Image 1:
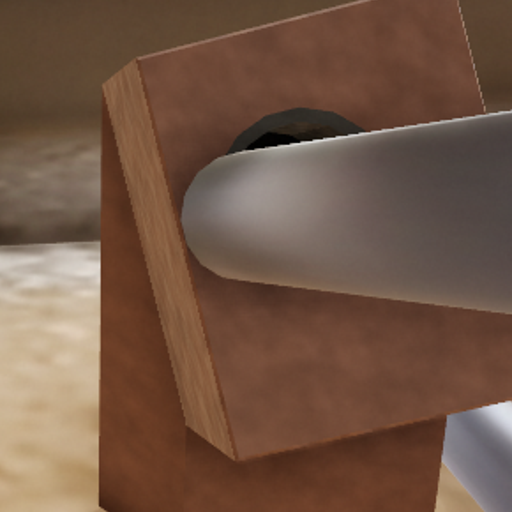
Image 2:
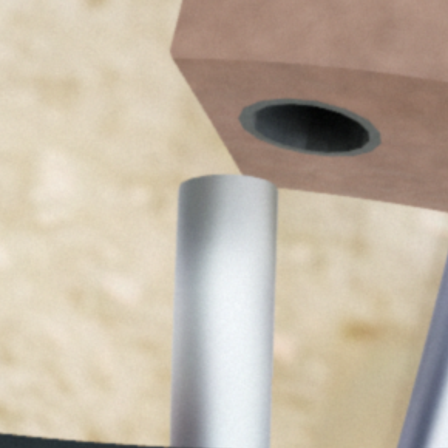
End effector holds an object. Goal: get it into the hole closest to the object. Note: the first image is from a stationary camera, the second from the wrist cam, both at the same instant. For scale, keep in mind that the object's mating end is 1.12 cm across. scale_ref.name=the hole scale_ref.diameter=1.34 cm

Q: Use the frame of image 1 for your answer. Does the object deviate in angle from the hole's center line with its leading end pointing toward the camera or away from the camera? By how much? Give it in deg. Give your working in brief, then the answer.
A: If it were straight, the object would be seen about 16° from end-on
It's seen about 24° from end-on
Its tail end leans 24 - 16 = 8° away from the camera, so its leading end points toward the camera
=> toward, 8°

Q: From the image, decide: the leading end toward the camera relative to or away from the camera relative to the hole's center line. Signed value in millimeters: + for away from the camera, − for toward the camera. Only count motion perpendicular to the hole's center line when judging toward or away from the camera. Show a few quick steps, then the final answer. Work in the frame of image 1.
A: Image 1: leading end at (244, 216), hole at (302, 193)
Image 2: leading end at (228, 189), hole at (309, 129)
Let g be the gap along the axis, d the offset away from image 1's camera, and s the offset downward in image 1
s ≈ 1.7 mm
In image 1 it looks -4.9 mm out along the axis: 0.32 g + 0.95 d - 0.02 s = -4.9
In image 2 it looks 8.4 mm out along the axis: 0.92 g + 0.39 s = 8.4
Solving: g = 8.4 mm, d = -8.0 mm
=> -8.0
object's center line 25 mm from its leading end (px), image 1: (411, 214)
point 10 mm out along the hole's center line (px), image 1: (343, 189)
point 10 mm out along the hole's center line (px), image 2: (296, 208)
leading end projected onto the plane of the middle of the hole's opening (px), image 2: (240, 124)
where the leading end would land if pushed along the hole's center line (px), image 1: (218, 217)
